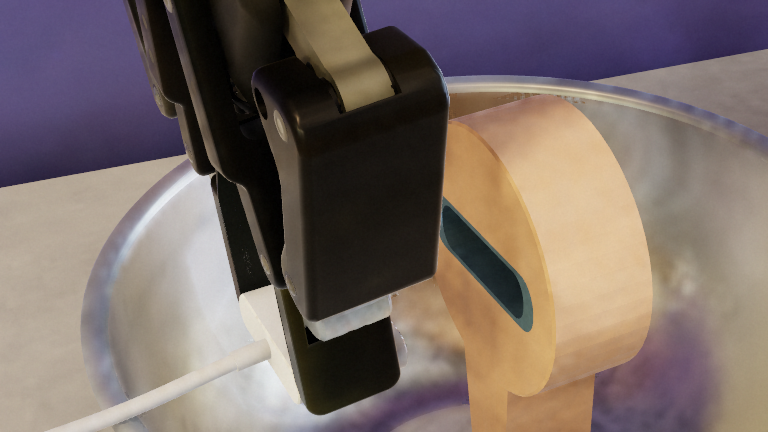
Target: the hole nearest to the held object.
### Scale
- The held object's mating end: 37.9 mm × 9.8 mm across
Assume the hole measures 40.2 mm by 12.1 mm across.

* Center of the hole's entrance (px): x=481, y=260
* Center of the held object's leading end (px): x=376, y=311
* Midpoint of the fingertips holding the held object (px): x=320, y=345
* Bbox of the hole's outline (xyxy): [442, 206, 523, 317]
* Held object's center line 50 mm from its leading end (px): x=168, y=372
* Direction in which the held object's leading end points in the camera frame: [0.91, -0.25, 0.33]
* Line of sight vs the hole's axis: 68 deg
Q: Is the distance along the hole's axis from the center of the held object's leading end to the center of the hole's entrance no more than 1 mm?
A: No
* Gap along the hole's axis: 27.4 mm
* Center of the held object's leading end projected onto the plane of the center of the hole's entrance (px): x=481, y=277
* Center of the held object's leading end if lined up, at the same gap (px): x=375, y=294
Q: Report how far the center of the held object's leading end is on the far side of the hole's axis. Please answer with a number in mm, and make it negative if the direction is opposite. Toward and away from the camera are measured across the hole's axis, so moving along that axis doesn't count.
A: 3.0
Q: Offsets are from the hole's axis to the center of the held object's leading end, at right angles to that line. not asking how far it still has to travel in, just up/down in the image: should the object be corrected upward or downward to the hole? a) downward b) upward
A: b
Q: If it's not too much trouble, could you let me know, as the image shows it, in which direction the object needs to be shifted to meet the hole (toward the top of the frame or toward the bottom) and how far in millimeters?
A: Toward the top of the frame, 3.9 mm
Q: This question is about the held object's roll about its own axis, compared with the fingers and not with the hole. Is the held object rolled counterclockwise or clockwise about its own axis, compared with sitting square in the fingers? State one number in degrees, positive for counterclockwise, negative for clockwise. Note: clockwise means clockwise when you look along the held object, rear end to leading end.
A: -1
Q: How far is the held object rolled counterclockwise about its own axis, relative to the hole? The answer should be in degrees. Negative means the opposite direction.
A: -1
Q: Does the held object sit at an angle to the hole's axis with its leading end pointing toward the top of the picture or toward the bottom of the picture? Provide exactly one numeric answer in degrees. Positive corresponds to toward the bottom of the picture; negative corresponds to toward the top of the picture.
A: 1
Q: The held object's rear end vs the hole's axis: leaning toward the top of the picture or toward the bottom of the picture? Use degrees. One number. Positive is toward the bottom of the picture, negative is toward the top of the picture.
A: -1
